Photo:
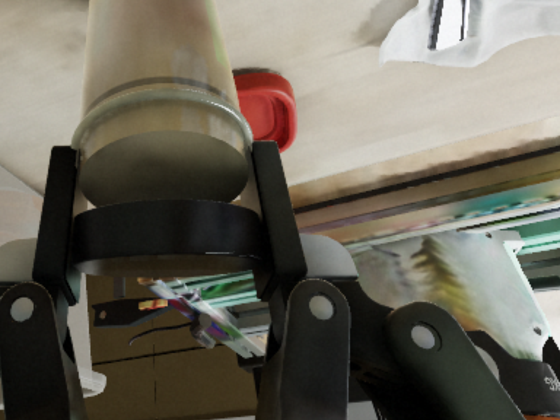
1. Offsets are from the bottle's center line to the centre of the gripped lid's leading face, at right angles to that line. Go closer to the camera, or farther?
Closer.
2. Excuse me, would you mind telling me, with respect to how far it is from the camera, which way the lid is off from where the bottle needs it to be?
Too far from the camera
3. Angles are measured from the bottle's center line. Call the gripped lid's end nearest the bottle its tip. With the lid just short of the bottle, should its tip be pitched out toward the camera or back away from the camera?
Back away from the camera
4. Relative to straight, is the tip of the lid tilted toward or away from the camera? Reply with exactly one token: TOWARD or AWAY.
TOWARD
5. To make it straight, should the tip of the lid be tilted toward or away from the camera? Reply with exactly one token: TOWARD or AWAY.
AWAY
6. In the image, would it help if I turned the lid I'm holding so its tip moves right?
No
